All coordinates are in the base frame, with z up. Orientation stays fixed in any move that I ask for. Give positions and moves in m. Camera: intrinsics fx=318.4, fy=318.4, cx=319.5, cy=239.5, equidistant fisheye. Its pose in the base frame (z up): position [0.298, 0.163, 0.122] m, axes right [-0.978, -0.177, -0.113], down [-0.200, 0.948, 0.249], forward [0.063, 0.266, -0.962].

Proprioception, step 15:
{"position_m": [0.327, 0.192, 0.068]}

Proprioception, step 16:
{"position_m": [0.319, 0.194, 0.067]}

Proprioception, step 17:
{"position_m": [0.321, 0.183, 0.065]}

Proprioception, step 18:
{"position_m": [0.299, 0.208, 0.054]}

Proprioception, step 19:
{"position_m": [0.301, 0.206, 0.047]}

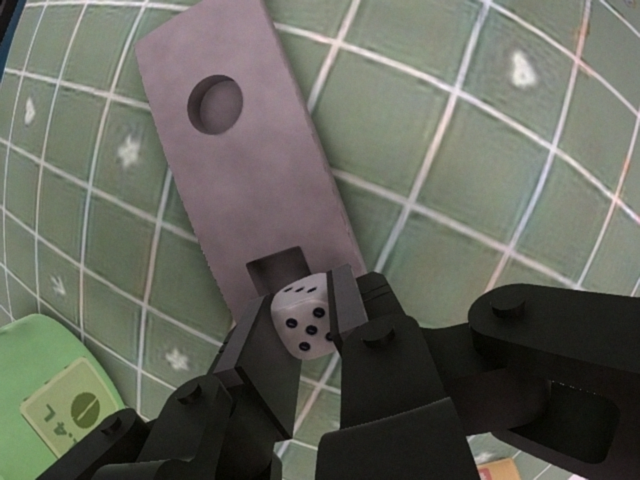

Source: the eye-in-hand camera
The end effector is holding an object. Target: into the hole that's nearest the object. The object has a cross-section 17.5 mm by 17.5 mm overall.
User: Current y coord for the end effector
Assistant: 0.206
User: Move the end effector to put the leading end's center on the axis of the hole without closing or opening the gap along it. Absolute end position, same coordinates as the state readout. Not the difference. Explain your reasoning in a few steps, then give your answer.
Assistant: Now at [0.301, 0.206, 0.047]
Move by [0.013, 0.004, 0.000]
x: 0.301 + 0.013 = 0.314
y: 0.206 + 0.004 = 0.210
z: 0.047 + 0.000 = 0.047
=> [0.314, 0.210, 0.047]
